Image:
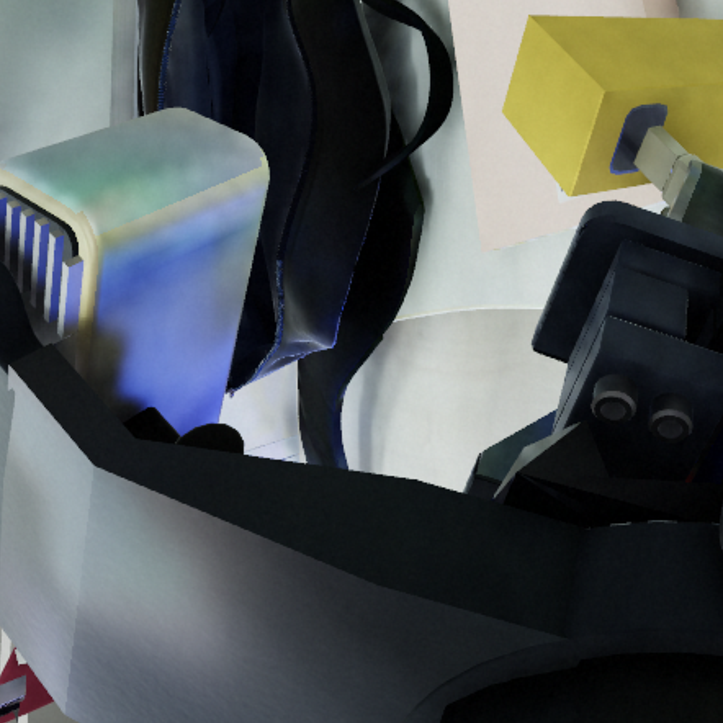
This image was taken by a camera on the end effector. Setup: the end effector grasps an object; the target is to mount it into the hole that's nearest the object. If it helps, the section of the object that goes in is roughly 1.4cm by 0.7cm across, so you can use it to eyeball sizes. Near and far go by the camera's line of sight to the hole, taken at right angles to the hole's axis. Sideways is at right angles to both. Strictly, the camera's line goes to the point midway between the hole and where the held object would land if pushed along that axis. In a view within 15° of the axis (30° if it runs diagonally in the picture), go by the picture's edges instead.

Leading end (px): [646, 143]
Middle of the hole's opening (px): [639, 139]
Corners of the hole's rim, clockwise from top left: [630, 108], [668, 105], [646, 167], [609, 173]
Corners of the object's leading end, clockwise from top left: [648, 127], [660, 124], [644, 160], [632, 163]
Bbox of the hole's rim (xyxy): [609, 105, 668, 173]
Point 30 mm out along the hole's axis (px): [707, 209]
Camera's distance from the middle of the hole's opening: 20.5 cm
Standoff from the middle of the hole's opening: 2.9 mm
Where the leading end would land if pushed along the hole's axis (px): [640, 137]
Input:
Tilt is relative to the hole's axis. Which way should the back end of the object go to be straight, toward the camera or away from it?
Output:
Toward the camera, by 9°.
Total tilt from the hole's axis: 9°
